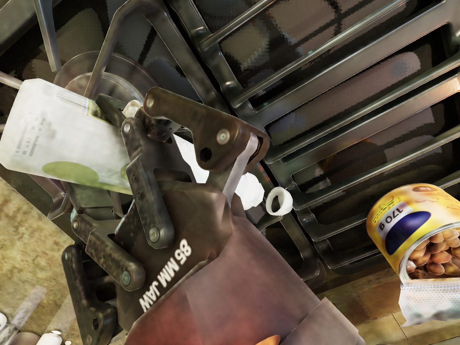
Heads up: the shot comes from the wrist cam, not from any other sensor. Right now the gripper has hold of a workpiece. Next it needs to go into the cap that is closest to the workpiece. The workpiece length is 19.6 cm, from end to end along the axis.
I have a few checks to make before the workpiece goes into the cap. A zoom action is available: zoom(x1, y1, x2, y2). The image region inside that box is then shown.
zoom(170, 130, 300, 260)
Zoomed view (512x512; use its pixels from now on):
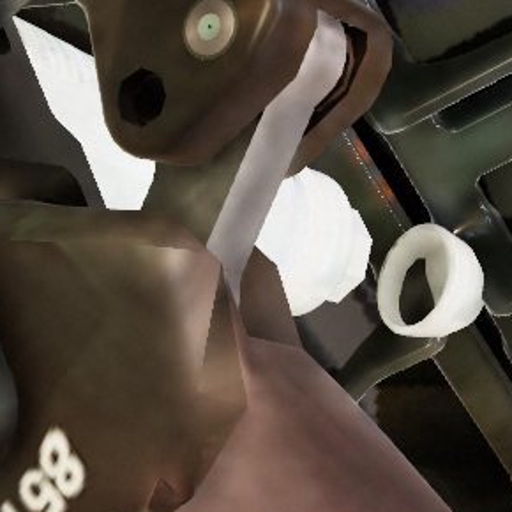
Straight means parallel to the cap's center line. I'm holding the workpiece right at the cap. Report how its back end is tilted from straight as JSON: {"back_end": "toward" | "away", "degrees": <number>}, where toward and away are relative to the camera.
{"back_end": "toward", "degrees": 12.5}
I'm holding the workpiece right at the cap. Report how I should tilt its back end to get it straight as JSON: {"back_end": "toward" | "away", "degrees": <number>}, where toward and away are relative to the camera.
{"back_end": "away", "degrees": 12.5}
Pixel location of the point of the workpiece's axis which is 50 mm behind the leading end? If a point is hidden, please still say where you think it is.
[188, 210]
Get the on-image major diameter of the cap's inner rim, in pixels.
100 px
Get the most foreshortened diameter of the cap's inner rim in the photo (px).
63 px
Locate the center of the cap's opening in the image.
[413, 277]
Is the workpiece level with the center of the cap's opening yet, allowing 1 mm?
no
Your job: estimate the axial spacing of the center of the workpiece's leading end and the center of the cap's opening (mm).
27.2 mm
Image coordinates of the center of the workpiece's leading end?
[333, 254]
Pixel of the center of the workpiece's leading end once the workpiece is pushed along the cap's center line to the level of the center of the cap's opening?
[411, 282]
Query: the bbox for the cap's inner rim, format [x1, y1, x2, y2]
[380, 229, 449, 326]
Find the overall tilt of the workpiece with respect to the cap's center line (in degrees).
12.7 degrees
